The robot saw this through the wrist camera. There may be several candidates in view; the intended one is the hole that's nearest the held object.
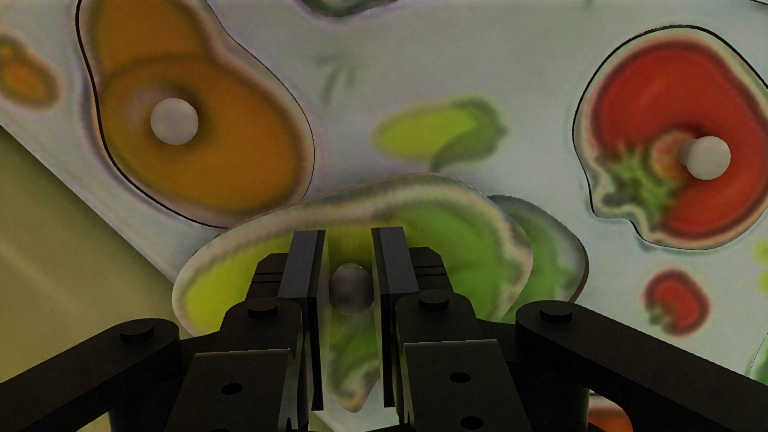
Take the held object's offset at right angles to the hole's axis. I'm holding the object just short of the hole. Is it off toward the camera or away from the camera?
It's off toward the camera.
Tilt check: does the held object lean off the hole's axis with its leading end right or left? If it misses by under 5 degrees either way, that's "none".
none
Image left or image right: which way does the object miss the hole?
Image left
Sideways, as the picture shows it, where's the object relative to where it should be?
Too far left
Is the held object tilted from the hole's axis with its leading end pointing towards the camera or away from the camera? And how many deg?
away, 1 degree
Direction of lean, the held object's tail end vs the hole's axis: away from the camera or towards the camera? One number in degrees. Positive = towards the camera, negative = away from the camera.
+1
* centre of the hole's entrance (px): (438, 293)
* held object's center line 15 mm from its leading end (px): (361, 304)
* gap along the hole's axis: 19.8 mm
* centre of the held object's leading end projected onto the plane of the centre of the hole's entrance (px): (356, 257)
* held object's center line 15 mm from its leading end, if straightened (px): (361, 305)
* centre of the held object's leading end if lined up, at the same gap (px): (449, 321)
